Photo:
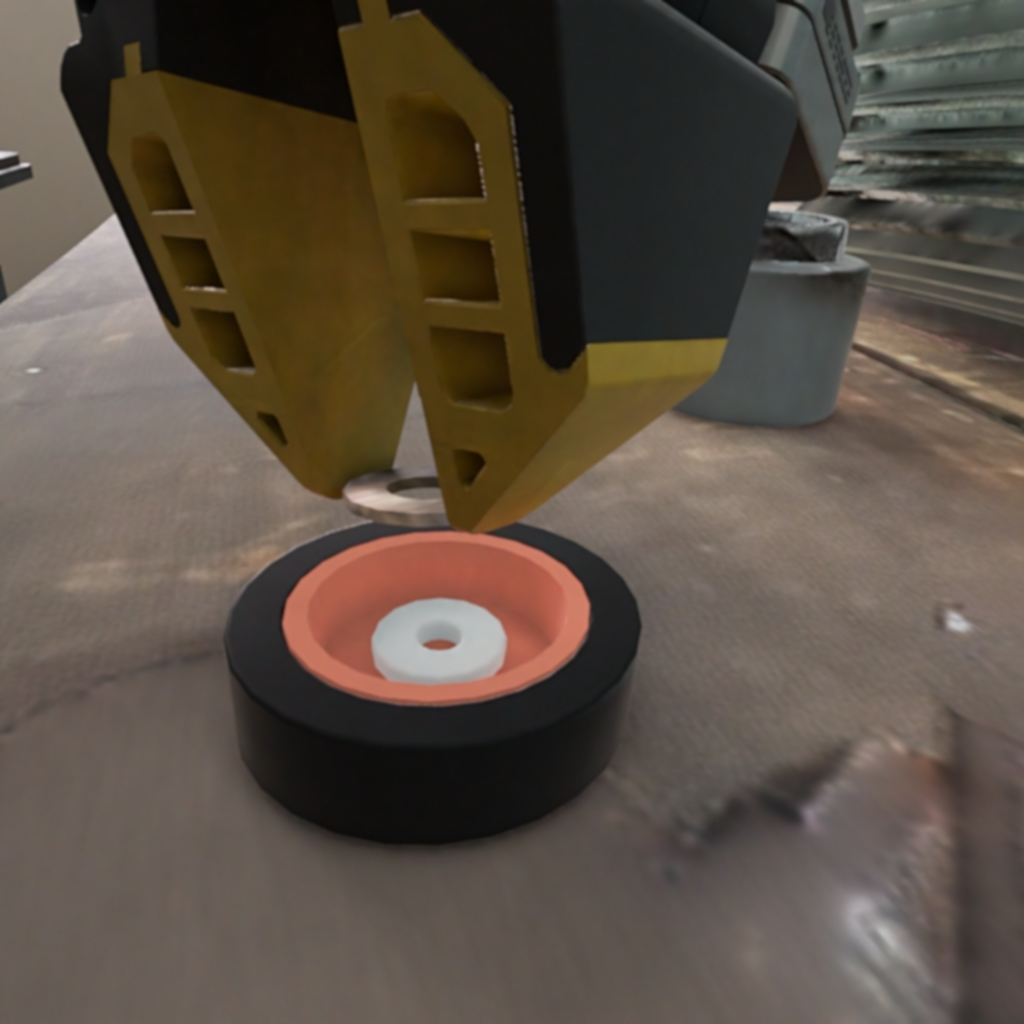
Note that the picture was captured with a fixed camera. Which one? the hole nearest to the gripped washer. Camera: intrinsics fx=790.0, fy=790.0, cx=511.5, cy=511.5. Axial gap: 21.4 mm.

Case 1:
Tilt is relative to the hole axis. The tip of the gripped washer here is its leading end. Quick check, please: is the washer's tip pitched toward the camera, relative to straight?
Yes
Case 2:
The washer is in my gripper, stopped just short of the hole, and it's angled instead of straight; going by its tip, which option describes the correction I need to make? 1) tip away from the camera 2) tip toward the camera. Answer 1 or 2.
1
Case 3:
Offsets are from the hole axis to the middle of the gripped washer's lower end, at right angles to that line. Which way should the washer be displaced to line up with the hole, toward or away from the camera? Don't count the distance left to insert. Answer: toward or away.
away
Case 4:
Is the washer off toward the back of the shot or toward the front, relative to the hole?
Toward the front
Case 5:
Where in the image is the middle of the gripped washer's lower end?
x=428, y=499
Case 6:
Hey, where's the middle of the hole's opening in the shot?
x=440, y=602
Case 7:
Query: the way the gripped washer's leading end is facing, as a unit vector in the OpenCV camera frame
[-0.02, 0.95, 0.31]
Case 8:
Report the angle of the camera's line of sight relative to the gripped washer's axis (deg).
72.6 degrees
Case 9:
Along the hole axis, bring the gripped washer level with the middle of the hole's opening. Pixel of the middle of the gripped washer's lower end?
x=426, y=610
